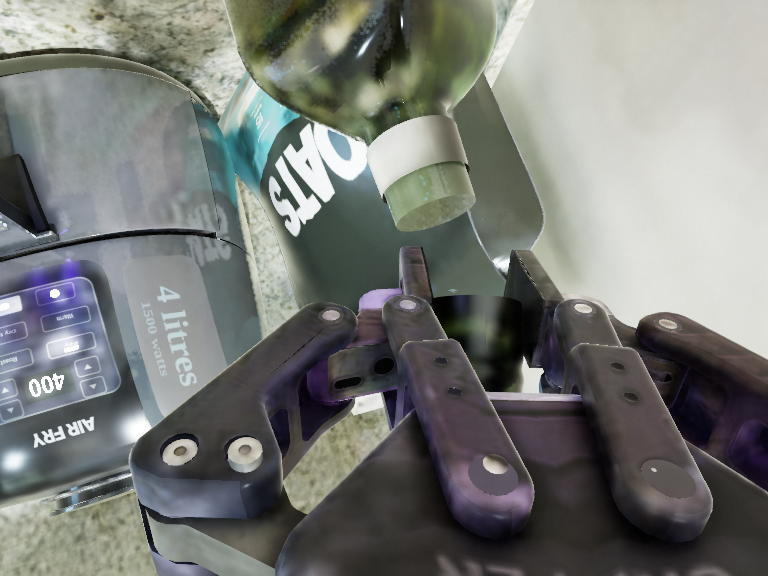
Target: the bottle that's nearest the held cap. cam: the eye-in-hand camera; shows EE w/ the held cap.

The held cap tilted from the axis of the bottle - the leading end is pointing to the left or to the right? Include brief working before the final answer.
Leading end at (469,305)
10 mm back along its center line: (470,338)
If it were straight, that would be at (480,336)
The difference has a component of 10.6 px to the left
At about 3.38 px/mm, that's 10.6 / 3.38 = 3.1 mm
Its tail end leans asin(3.1 / 10) = 18° that way, so its leading end points to the right
=> right
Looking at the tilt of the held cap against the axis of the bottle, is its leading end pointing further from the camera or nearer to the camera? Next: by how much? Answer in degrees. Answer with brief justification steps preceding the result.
If it were straight, the held cap would be seen about 83° from end-on
It's seen about 79° from end-on
Its tail end leans 83 - 79 = 4° nearer to the camera, so its leading end points further from the camera
=> 4° further
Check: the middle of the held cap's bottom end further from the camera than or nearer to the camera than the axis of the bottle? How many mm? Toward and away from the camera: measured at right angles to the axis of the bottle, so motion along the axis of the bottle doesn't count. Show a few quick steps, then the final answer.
Leading end at (469,305), bottle at (435,213)
Gap along the axis ≈ 32.4 mm
Pushed straight on, it lands at (435,208)
Its miss has a component of 5.1 px nearer to the camera
Scale that way ≈ 0.94 px/mm
Offset = 5.1 / 0.94 = 5.4 mm
=> 5.4 mm nearer
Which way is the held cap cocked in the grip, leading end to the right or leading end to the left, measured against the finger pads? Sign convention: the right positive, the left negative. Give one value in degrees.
0
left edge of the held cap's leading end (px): (419,306)
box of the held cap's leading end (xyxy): [419, 294, 522, 313]
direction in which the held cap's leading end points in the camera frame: [0.03, -0.98, 0.22]
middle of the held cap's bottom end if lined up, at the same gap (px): (468,307)
